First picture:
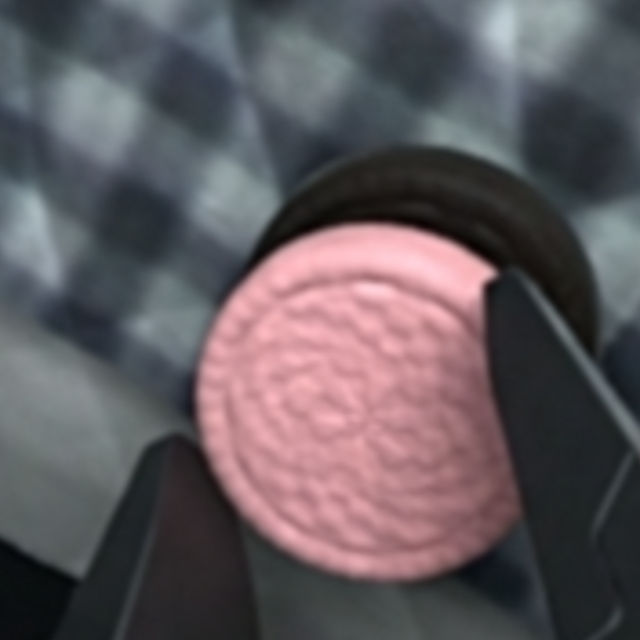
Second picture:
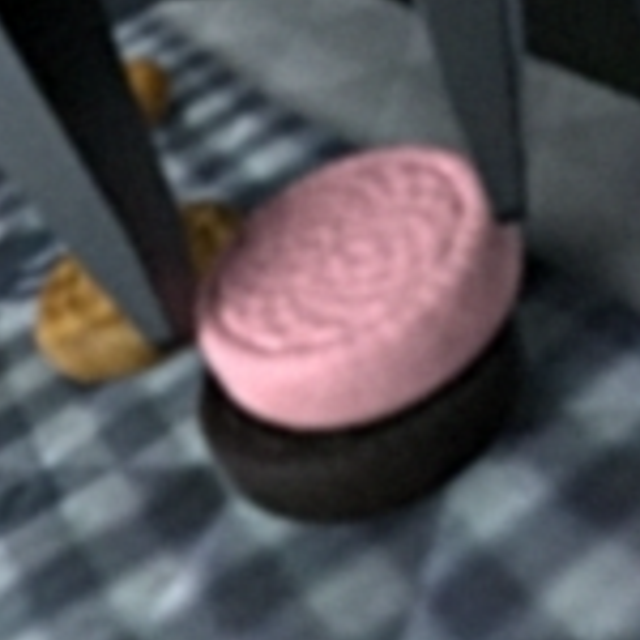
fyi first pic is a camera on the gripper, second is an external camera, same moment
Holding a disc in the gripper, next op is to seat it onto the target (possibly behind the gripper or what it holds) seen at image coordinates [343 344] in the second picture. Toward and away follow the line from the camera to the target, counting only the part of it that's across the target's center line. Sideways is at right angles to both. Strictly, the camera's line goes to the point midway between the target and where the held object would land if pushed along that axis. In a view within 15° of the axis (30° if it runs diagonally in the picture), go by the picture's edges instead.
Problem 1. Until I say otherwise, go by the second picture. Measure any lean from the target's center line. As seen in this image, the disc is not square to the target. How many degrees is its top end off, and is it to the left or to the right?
4.2 degrees, to the left
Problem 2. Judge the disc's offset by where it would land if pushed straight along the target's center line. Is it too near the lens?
No
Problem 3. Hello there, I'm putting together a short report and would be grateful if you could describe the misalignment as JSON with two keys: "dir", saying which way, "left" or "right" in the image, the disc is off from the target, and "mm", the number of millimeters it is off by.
{"dir": "right", "mm": 5.1}
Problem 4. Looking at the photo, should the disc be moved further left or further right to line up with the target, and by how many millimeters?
Further left, 5.1 mm
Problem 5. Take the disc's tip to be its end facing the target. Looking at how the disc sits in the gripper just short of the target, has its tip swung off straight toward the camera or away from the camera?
Its tip has swung 2.8° away from the camera.
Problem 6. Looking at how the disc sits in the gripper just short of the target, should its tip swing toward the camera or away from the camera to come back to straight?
Its tip should swing 2.8° toward the camera.
